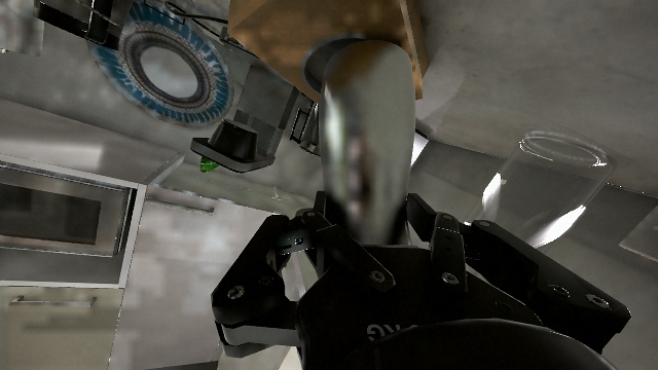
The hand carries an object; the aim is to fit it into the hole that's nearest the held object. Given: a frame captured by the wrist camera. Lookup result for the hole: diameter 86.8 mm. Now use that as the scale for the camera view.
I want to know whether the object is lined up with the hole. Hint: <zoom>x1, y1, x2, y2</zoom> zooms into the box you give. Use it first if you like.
<zoom>230, 0, 580, 350</zoom>
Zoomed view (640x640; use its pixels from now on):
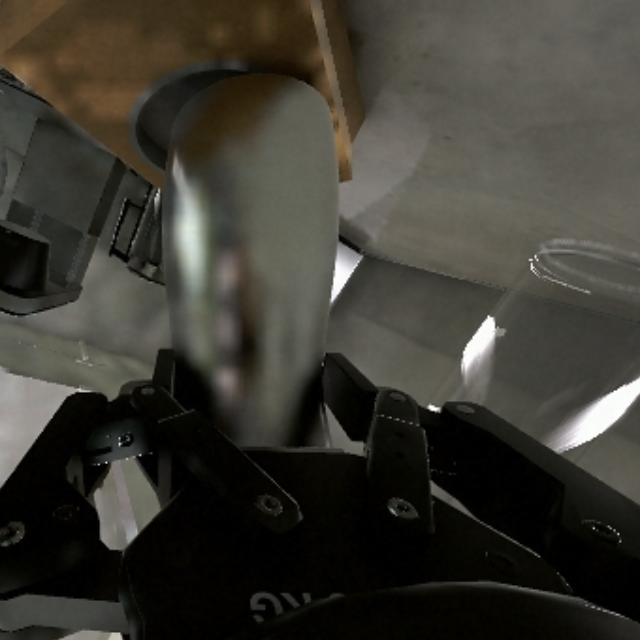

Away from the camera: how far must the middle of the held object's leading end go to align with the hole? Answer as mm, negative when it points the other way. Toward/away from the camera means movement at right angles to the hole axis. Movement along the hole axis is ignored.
+7

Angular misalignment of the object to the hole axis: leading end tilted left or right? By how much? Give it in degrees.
Right, 1 deg

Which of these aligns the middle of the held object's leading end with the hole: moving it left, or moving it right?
Left

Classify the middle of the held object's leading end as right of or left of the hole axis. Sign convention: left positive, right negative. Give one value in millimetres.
-17

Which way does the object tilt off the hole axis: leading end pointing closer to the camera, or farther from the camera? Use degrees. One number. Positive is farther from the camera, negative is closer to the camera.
-1
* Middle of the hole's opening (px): [215, 137]
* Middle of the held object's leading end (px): [248, 133]
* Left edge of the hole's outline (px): [138, 143]
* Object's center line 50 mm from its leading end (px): [246, 226]
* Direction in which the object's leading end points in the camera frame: [0.04, -0.99, 0.09]
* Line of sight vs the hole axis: 54 deg
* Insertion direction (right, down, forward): [0.02, -0.99, 0.11]
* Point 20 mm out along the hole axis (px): [215, 172]
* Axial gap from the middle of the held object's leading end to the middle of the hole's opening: 4 mm
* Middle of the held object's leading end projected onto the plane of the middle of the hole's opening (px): [248, 125]
